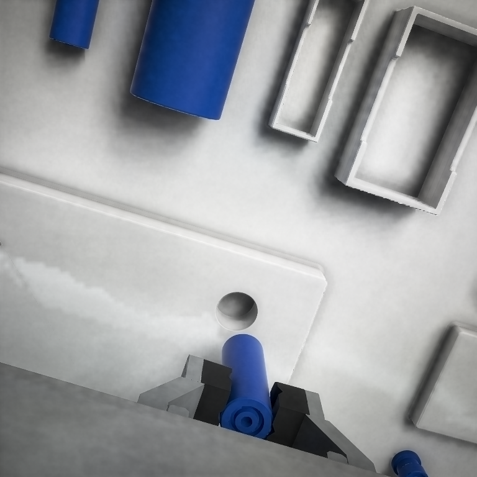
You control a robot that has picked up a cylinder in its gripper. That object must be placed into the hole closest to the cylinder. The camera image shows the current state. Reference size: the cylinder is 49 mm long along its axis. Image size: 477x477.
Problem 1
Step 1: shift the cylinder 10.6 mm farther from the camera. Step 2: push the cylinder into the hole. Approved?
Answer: Not yet. That move goes the wrong way. Swing the cylinder's rear end 4° farther from the camera, pivoting on its leading end. Shift the cylinder 10.6 mm closer to the camera. Then slide it straight in.

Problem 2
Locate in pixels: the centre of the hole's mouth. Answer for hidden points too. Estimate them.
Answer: (236, 311)

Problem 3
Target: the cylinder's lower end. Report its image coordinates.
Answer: (242, 353)

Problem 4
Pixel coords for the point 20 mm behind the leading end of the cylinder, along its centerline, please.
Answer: (243, 377)

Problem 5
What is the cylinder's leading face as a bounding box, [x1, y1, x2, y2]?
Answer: [221, 333, 263, 372]

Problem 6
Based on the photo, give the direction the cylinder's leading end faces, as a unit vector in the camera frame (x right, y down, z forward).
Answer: [-0.02, -0.23, 0.97]

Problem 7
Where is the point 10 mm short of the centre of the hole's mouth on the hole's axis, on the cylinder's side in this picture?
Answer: (237, 322)

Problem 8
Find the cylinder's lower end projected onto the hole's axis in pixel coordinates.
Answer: (238, 328)

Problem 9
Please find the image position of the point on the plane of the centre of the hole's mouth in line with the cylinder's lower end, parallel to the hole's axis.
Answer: (240, 335)

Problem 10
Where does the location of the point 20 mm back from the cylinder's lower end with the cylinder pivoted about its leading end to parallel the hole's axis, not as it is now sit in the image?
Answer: (245, 380)
